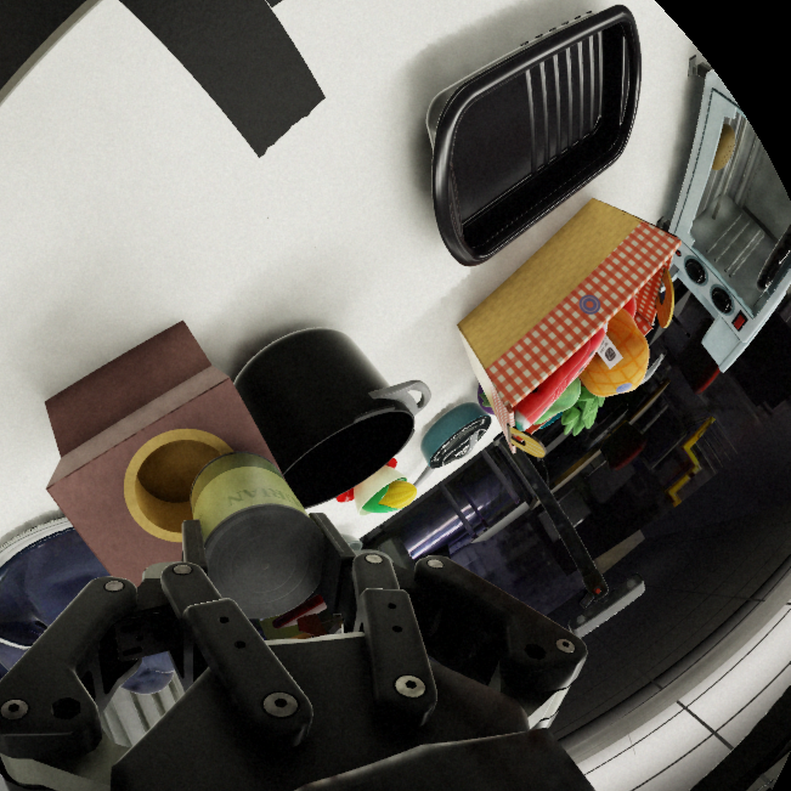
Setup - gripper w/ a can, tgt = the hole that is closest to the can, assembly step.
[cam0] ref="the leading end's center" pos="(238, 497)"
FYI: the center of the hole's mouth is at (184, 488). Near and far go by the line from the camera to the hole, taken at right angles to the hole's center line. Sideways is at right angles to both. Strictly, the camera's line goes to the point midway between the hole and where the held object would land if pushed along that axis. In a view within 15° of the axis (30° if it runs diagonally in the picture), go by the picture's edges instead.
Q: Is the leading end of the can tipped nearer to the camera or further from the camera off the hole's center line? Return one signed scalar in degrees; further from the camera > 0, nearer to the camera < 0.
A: 1
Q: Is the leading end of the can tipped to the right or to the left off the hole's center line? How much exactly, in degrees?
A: right, 3°
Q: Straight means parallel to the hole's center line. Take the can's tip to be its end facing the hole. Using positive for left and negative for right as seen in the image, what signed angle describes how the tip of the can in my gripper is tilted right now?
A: -3°
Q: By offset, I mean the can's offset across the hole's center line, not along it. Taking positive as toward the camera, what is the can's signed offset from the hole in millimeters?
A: -12.3 mm
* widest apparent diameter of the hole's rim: 100 px
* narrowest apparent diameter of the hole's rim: 92 px
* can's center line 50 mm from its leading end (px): (258, 550)
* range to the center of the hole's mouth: 21.1 cm
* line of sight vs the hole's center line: 22°
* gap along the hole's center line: 4.9 mm
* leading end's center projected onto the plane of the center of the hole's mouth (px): (236, 493)
